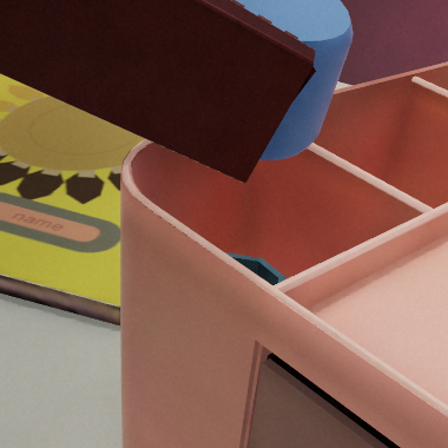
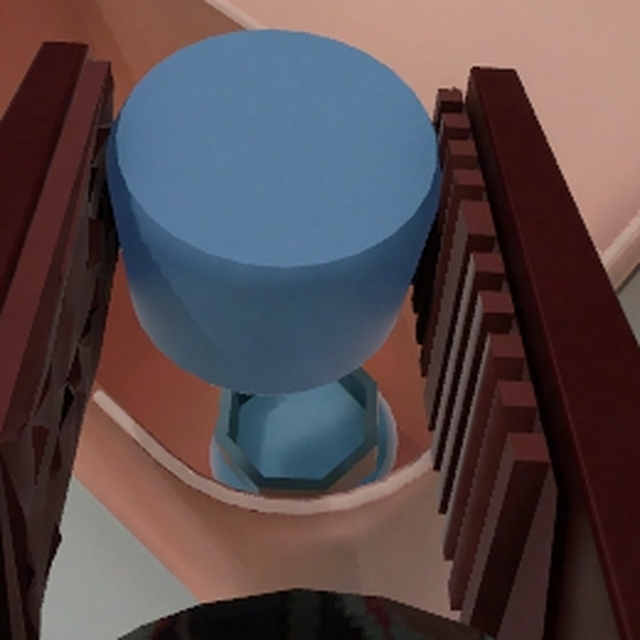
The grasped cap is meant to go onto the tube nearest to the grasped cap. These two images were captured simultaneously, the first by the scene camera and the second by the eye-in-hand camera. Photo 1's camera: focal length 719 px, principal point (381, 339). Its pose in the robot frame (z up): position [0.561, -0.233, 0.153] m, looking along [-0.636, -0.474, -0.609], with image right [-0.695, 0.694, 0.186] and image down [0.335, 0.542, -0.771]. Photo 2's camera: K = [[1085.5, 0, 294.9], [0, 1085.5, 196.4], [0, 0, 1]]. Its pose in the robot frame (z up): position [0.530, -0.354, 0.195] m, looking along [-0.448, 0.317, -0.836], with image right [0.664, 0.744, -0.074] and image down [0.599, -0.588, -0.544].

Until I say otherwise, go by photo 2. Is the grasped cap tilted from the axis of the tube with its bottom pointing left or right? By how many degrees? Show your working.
Bottom at (266, 285)
20 mm back along its center line: (277, 145)
If it were straight, that would be at (242, 167)
The difference has a component of 38.1 px right
At about 12.31 px/mm, that's 38.1 / 12.31 = 3.1 mm
Its tail end leans asin(3.1 / 20) = 9° that way, so its bottom points left
Answer: Left, 9°
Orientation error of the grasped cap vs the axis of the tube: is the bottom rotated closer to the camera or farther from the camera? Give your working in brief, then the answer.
If it were straight, the grasped cap would be seen about 29° from end-on
It's seen about 35° from end-on
Its tail end leans 35 - 29 = 6° farther from the camera, so its bottom points closer to the camera
Answer: Closer
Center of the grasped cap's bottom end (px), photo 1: (243, 117)
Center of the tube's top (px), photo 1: (234, 280)
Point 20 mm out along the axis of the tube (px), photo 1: (241, 190)
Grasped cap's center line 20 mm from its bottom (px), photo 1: (265, 2)
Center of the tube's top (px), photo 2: (297, 410)
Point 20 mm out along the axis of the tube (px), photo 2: (283, 339)
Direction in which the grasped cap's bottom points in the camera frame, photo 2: [-0.06, 0.64, 0.77]
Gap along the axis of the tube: 33.3 mm
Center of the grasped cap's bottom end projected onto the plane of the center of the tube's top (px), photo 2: (292, 415)
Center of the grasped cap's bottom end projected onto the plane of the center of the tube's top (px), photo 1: (232, 278)
